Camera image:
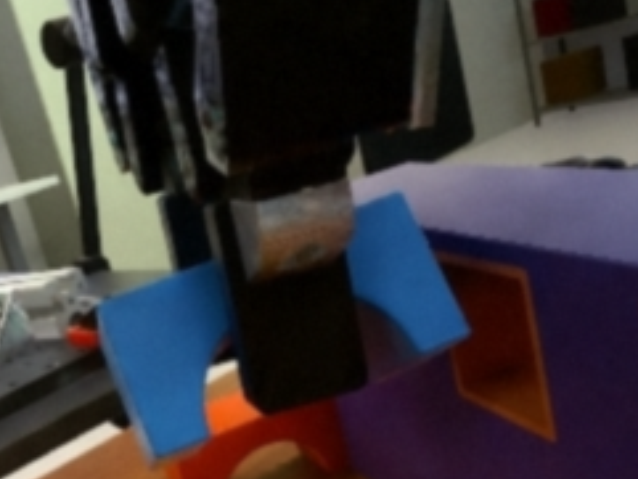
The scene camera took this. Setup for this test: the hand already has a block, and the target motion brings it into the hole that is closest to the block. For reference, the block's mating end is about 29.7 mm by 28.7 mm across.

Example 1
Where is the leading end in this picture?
(410, 283)
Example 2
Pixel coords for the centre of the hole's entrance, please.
(488, 339)
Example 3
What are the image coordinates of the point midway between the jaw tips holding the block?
(271, 376)
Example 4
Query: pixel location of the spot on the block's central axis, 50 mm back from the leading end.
(173, 373)
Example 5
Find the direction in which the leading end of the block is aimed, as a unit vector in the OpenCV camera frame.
[0.93, -0.35, 0.10]
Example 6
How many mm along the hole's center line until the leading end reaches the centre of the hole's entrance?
12.5 mm
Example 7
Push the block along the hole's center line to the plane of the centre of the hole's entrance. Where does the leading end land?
(468, 263)
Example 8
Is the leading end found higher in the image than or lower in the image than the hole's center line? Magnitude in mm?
Higher, 15.6 mm
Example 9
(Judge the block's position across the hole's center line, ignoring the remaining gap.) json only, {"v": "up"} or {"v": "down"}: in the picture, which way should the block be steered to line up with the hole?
{"v": "down"}
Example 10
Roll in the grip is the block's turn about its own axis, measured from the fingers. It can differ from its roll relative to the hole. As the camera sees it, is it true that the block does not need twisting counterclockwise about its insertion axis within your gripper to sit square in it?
Yes
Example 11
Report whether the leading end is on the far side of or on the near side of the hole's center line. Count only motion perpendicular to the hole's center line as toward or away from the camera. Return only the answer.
Near side
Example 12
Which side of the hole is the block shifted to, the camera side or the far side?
The camera side, 3.6 mm.
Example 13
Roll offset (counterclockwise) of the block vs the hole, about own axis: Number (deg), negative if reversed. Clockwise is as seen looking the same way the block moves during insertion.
27
